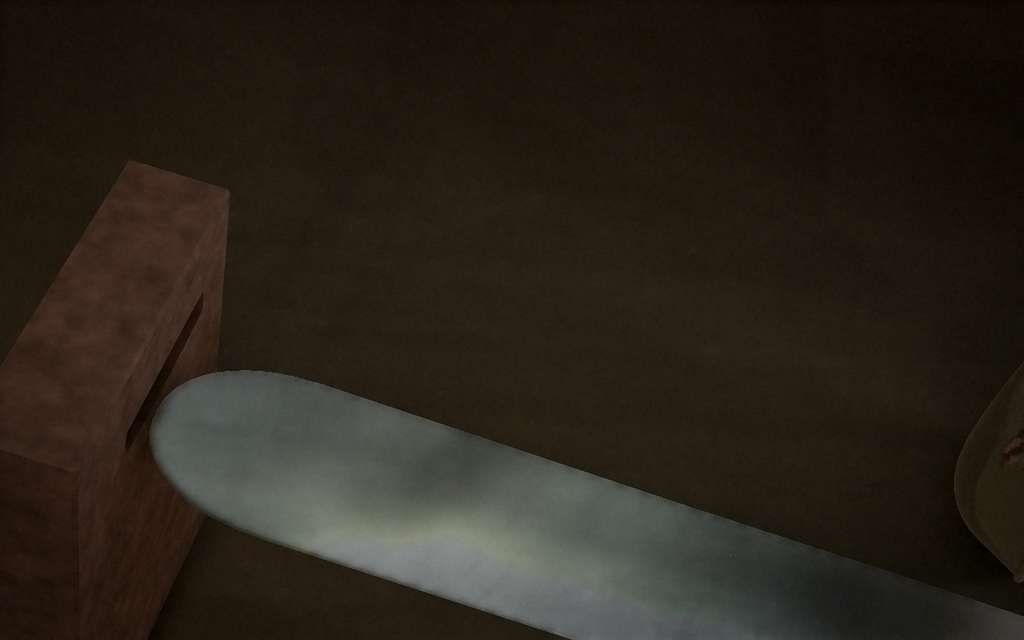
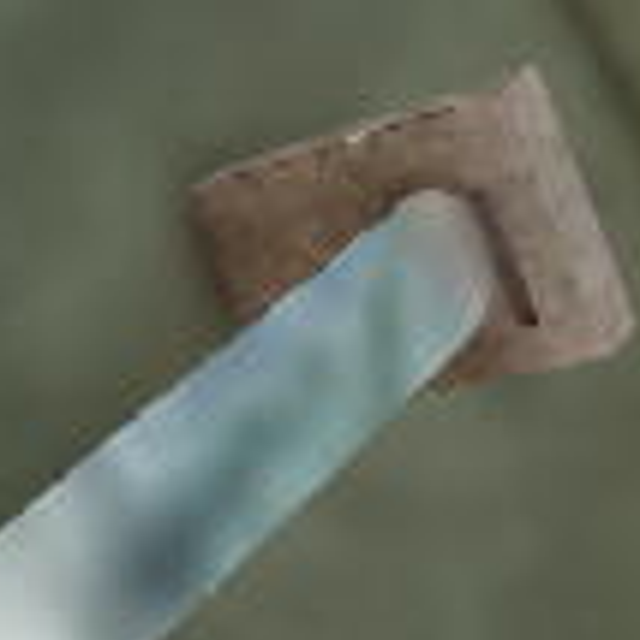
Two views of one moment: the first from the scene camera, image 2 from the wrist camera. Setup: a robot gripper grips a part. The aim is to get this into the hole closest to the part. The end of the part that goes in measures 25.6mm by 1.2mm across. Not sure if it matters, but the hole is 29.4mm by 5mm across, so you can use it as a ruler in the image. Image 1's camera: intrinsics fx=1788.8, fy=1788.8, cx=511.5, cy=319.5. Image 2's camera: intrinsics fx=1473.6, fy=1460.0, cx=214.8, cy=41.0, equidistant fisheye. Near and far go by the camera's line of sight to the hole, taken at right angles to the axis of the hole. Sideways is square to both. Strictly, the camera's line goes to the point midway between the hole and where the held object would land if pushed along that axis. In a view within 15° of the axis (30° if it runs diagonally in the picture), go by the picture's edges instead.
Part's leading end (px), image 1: (154, 414)
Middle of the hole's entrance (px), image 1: (166, 370)
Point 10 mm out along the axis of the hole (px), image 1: (233, 391)
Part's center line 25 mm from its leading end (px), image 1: (327, 470)
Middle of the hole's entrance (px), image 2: (502, 259)
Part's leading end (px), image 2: (480, 229)
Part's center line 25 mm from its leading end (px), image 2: (414, 290)
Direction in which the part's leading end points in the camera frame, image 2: [0.59, -0.33, 0.74]
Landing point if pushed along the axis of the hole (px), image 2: (483, 227)
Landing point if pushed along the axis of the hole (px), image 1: (147, 411)
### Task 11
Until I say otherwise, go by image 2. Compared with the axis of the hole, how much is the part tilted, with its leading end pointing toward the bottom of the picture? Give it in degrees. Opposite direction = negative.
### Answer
0
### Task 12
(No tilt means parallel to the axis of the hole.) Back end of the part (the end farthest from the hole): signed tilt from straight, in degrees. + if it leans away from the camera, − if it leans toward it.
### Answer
6°
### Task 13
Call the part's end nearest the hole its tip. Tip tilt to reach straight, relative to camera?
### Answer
6° away from the camera.
